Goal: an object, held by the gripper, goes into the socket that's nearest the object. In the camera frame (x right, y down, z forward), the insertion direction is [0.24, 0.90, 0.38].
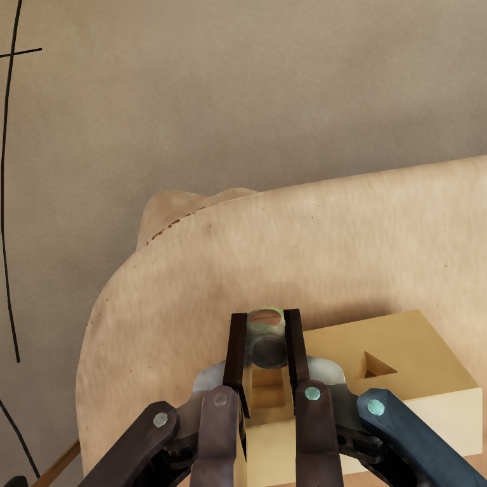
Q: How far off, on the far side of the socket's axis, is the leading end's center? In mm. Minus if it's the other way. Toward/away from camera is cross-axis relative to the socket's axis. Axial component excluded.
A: +1
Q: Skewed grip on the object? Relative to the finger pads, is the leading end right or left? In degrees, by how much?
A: right, 5°
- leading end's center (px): (272, 355)
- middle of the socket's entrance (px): (259, 387)
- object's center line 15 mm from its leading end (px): (265, 326)
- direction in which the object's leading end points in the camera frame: [0.22, 0.90, 0.37]
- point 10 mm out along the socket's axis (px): (253, 370)
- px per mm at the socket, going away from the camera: 1.6
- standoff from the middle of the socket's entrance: 14 mm
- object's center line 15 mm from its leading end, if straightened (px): (265, 327)
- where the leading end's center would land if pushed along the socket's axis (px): (279, 380)
